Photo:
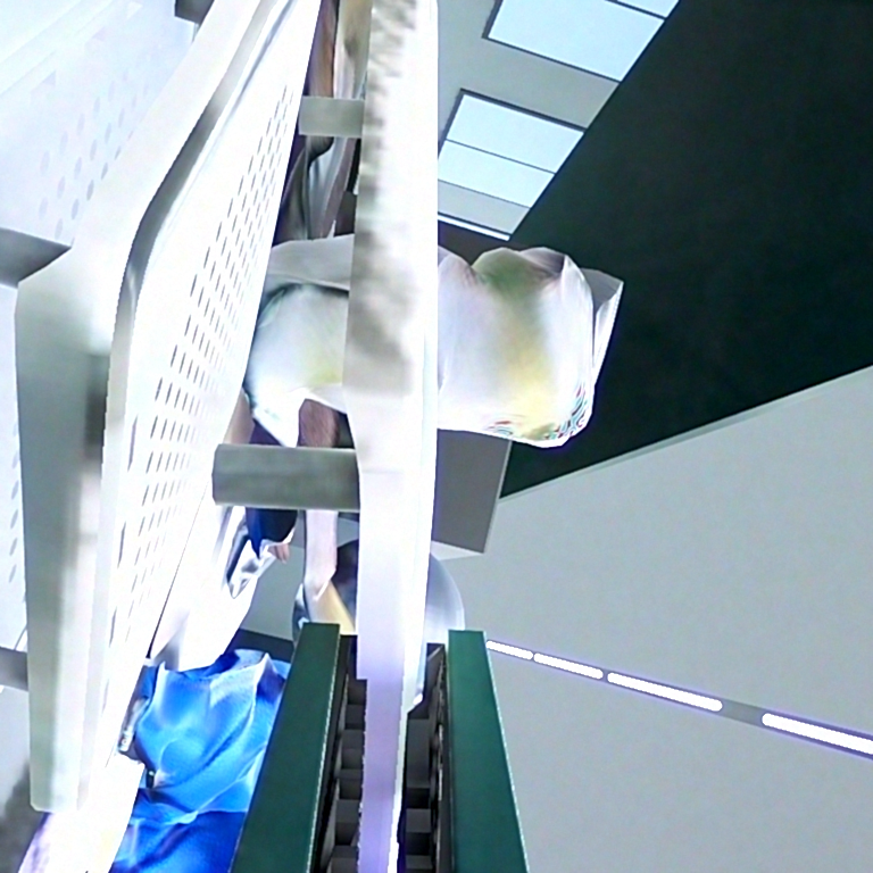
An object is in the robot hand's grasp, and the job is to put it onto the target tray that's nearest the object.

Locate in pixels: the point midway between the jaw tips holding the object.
[388, 719]
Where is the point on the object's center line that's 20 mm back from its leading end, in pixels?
[404, 472]
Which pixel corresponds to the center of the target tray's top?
[216, 348]
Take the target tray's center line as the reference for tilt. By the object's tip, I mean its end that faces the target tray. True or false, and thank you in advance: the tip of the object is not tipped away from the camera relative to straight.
False
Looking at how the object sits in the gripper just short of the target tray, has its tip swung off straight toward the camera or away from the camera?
Its tip has swung 5.2° away from the camera.
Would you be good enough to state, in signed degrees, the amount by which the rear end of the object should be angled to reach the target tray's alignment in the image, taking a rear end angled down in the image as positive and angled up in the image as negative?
+12.2°
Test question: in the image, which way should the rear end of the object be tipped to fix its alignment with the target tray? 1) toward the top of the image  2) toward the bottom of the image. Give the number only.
2
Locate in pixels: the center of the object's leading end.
[280, 466]
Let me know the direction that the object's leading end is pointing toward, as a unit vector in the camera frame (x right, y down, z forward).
[-1.00, -0.05, -0.05]
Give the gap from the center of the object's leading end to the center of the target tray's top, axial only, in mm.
16 mm
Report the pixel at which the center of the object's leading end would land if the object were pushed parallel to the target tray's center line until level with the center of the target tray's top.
[184, 441]
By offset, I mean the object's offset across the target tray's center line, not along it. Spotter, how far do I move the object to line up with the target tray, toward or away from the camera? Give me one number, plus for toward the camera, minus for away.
-9 mm
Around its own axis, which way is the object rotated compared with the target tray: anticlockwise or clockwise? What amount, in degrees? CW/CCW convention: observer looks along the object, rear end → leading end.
Clockwise, 0.4°
